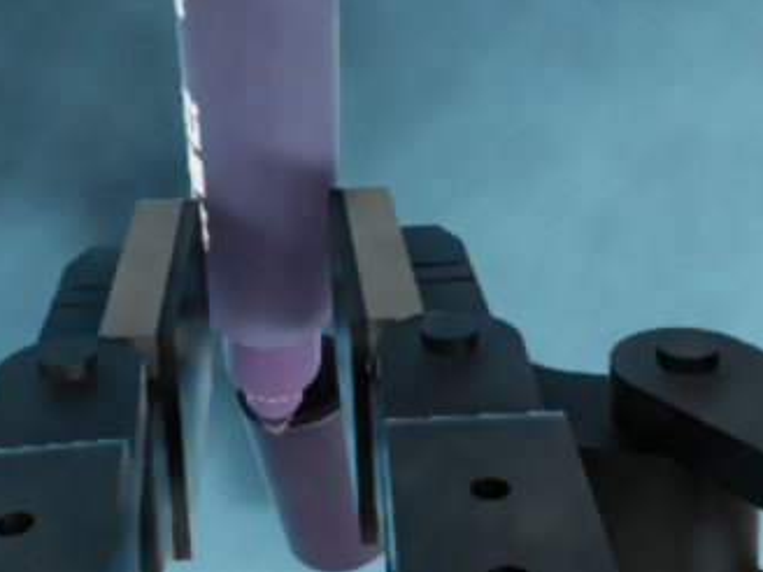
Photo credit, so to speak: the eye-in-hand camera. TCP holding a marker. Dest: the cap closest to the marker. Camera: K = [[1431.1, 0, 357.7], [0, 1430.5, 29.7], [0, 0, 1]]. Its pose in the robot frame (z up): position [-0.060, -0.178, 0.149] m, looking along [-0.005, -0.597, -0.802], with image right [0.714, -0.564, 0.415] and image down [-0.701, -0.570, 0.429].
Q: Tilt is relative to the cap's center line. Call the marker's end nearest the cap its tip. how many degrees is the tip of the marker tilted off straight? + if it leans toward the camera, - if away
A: -7°

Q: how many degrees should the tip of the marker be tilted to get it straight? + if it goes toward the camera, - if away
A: +7°

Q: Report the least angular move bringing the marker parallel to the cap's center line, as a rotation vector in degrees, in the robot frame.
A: [-7, 4, 8]

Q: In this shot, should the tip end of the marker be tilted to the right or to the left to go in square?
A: It should be tilted to the right.

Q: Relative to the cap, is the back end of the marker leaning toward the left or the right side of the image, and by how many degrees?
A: Toward the right side, 10 degrees

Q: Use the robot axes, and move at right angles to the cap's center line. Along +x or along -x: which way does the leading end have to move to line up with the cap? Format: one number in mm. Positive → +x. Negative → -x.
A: 5.5

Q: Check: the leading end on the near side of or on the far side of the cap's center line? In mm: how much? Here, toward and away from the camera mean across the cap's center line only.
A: near side, 8.3 mm

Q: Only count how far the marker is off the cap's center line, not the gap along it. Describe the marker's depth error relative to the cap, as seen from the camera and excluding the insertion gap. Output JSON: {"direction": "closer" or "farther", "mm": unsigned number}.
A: {"direction": "closer", "mm": 8.3}

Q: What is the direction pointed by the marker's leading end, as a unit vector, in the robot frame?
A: [-0.57, -0.81, -0.14]

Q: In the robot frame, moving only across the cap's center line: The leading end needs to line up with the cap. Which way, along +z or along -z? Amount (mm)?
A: -z, 7.4 mm
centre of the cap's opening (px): (298, 378)
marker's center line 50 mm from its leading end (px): (263, 144)
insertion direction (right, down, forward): [0.18, 0.82, 0.53]
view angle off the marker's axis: 37 degrees
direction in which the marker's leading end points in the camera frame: [-0.01, 0.80, 0.60]
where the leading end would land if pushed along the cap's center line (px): (277, 433)
